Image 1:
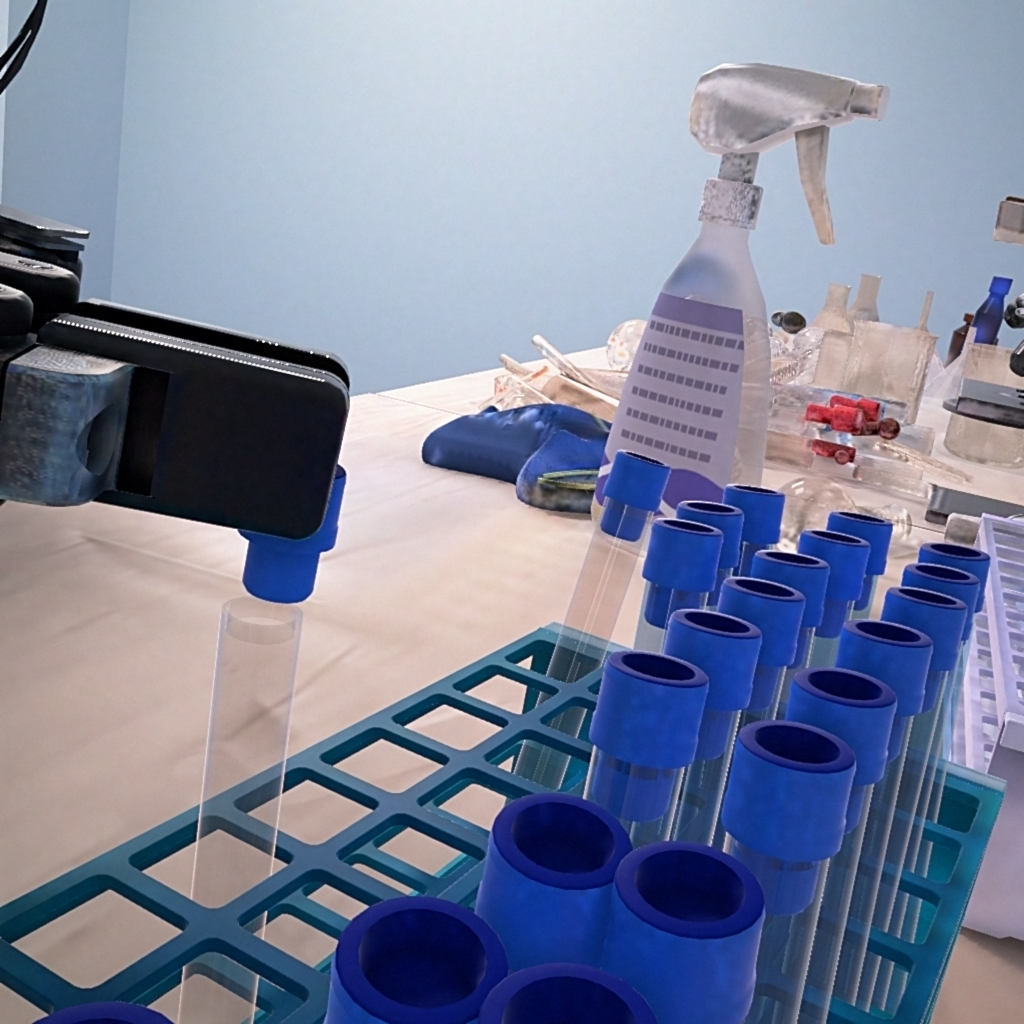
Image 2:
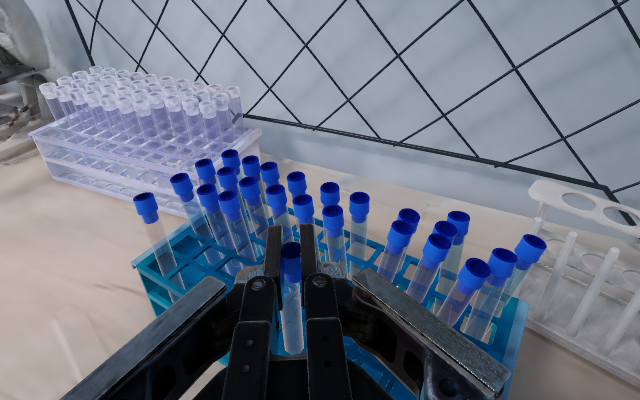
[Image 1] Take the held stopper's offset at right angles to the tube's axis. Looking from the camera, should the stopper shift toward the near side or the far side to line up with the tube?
Far side

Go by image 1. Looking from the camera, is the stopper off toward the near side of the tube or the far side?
Near side

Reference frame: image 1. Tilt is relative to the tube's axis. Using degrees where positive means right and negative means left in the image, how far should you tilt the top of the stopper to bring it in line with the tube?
-4°

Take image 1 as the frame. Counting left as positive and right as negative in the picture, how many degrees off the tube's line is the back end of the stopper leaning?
-4°

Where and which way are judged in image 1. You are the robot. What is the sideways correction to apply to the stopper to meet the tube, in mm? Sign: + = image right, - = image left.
-1.6 mm

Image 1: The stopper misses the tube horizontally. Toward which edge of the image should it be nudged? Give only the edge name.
left

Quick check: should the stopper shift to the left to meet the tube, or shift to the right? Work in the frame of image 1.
It should shift to the left.
